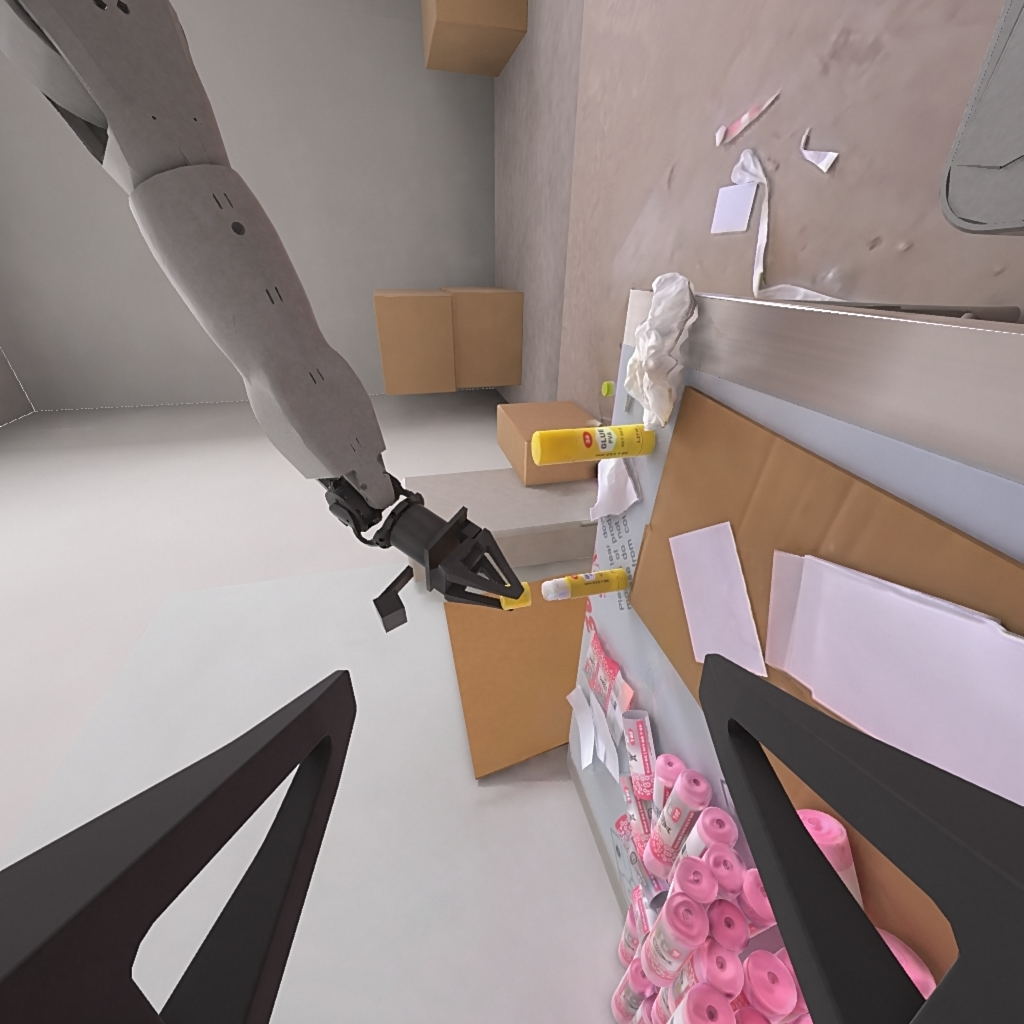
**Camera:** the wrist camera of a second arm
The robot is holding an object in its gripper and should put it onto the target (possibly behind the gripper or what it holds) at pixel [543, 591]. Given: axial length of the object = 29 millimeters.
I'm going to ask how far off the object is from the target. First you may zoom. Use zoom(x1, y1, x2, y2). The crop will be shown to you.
zoom(490, 560, 590, 660)
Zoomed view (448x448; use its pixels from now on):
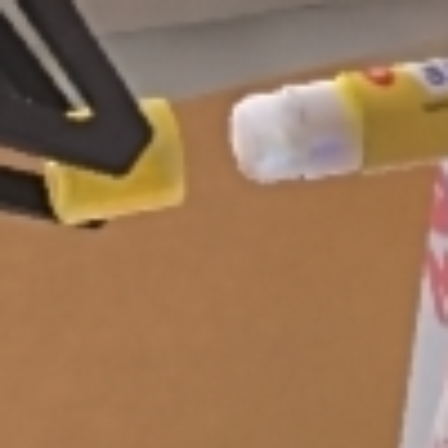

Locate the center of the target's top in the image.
(237, 142)

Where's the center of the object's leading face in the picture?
(169, 150)

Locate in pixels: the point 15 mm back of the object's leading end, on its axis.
(110, 161)

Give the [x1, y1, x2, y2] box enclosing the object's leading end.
[154, 98, 185, 204]

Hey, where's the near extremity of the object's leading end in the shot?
(182, 148)

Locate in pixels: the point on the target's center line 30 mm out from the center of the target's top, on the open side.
(119, 161)

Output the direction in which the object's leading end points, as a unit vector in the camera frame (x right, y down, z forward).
[0.97, -0.12, 0.23]

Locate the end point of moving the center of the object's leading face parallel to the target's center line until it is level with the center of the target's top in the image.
(235, 140)

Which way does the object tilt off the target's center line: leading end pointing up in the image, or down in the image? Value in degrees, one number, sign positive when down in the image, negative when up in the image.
-1

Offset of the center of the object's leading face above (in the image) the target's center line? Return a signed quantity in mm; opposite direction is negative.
0.6

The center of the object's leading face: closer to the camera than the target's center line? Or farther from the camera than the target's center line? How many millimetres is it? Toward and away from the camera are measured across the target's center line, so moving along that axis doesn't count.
Unclear from this view: probably between 9.0 mm closer and 8.0 mm farther. A closer look or another angle would help.
